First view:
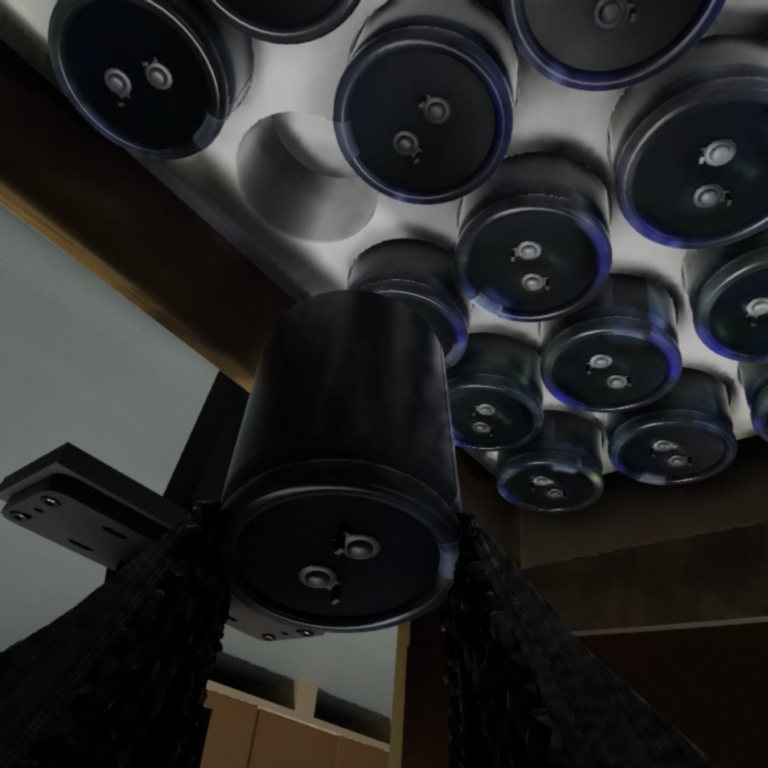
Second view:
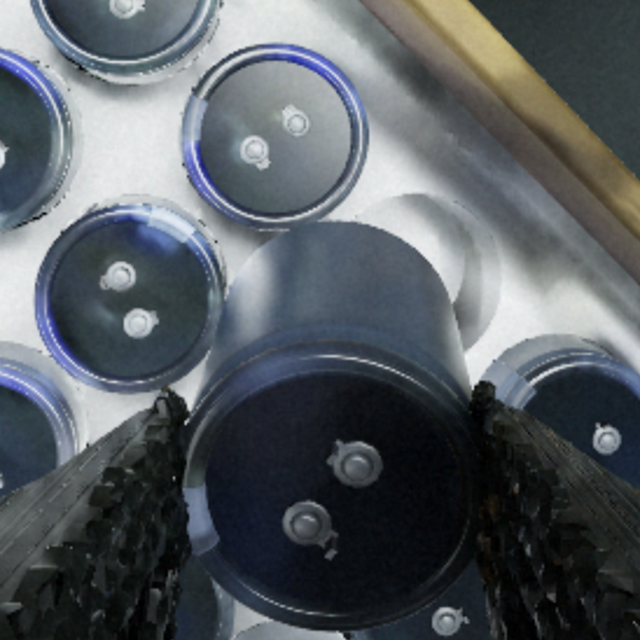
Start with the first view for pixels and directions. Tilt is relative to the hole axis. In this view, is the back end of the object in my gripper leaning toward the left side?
No
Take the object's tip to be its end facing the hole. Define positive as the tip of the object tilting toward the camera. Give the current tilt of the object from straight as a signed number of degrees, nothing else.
-15
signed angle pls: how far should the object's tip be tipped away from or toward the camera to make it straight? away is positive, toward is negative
-15°
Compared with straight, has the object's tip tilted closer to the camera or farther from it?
Farther from the camera.
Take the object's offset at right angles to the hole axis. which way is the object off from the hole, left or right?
right
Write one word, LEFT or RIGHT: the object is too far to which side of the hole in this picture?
RIGHT
